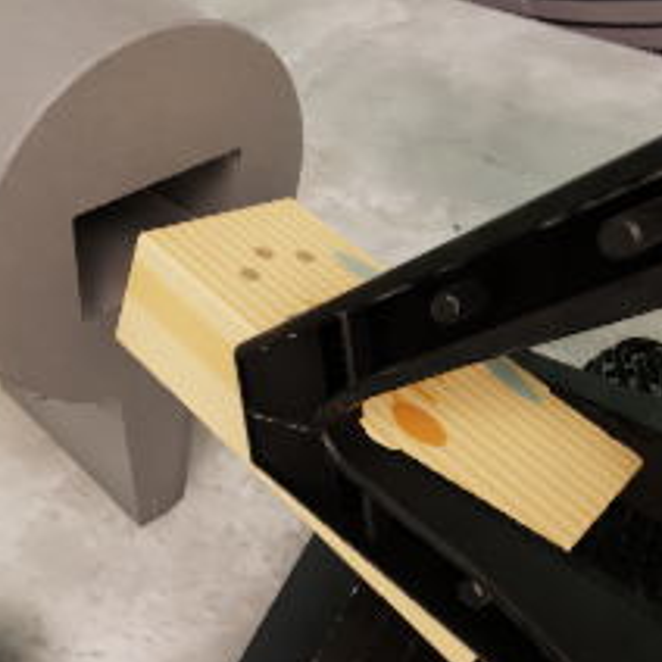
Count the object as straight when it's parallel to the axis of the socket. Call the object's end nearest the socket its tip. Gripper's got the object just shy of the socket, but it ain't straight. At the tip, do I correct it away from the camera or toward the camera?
Away
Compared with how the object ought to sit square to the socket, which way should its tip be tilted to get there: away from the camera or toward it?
Away from the camera
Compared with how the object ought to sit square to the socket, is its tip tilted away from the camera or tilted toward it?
Toward it
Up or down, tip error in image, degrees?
Up 4°
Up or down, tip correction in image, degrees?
Down 4°
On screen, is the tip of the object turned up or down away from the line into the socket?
up
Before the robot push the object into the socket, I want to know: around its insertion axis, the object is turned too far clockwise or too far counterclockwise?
Too far clockwise
